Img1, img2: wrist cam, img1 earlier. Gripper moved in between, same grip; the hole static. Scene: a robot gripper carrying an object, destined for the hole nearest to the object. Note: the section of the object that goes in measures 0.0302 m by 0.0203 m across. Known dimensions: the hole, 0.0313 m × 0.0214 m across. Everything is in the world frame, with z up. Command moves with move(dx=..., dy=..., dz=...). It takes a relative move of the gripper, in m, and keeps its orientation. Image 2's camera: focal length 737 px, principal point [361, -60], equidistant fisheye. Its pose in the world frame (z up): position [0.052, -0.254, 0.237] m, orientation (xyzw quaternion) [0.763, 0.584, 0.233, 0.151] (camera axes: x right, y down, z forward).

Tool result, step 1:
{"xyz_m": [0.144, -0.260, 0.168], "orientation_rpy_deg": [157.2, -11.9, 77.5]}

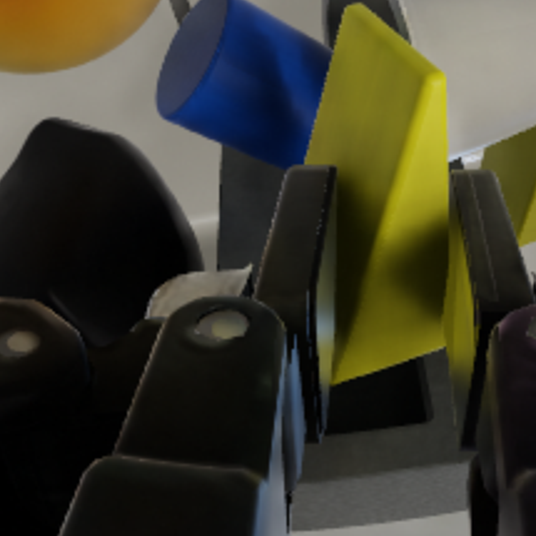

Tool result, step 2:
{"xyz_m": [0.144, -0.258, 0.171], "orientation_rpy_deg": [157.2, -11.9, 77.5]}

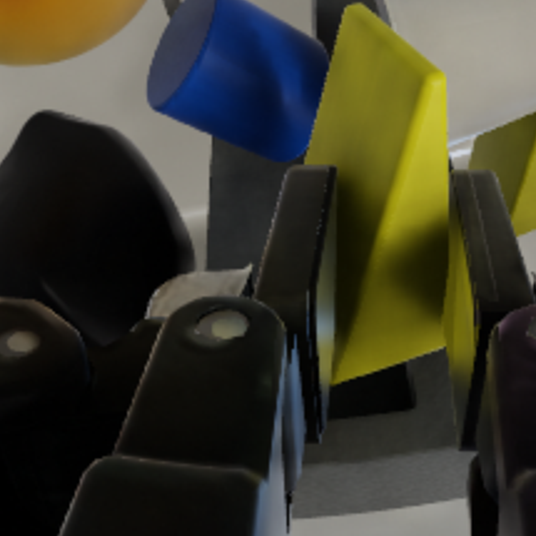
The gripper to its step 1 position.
move(dx=0.000, dy=-0.002, dz=-0.003)

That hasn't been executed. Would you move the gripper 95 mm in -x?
move(dx=-0.095, dy=0.000, dz=0.000)
